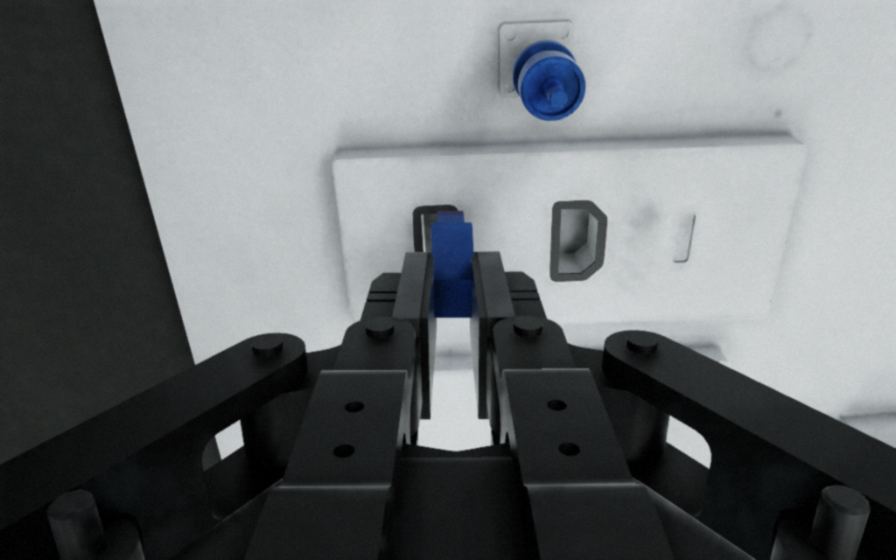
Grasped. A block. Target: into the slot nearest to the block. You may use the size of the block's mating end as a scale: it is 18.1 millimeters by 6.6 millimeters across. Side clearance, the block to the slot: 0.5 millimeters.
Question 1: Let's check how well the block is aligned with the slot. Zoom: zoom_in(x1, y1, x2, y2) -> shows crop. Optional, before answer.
zoom_in(350, 130, 550, 330)
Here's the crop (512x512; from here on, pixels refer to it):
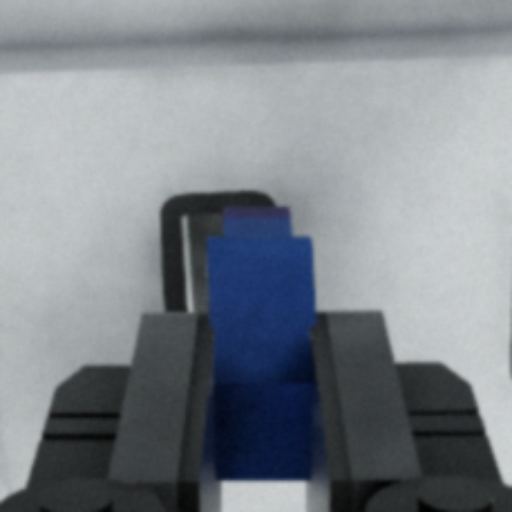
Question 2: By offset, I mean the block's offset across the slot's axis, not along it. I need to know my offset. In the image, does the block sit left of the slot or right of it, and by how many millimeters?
Right of it, 3.4 mm
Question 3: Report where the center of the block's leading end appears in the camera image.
(256, 289)
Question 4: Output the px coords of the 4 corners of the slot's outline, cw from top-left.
(180, 214), (256, 211), (263, 382), (191, 385)
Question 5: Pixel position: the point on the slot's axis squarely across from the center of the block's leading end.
(222, 325)
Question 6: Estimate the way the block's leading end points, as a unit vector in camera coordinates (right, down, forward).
[-0.02, -0.50, 0.87]
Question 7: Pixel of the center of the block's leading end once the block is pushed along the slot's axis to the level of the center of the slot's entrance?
(255, 264)
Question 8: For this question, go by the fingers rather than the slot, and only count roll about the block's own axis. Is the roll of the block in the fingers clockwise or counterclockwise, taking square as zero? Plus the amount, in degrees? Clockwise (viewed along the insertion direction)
0°
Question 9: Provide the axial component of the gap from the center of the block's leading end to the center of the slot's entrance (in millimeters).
5.5 mm
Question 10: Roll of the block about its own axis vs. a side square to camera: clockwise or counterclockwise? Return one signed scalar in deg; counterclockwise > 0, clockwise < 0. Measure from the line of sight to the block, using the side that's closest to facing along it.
-3
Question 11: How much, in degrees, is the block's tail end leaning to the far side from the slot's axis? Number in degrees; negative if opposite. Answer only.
0
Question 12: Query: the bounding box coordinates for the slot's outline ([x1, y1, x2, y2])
[180, 211, 263, 385]
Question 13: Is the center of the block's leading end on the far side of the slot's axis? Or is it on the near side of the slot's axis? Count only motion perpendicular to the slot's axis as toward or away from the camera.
Near side
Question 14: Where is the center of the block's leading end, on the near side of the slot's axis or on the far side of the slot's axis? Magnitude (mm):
Near side, 4.1 mm
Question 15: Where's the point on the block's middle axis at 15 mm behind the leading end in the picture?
(260, 363)
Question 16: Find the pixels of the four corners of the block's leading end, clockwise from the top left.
(222, 206), (289, 205), (288, 367), (224, 368)
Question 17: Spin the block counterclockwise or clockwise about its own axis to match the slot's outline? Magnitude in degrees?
Counterclockwise, 2°
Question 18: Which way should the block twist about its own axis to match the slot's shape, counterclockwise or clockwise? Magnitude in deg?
Counterclockwise, 2°
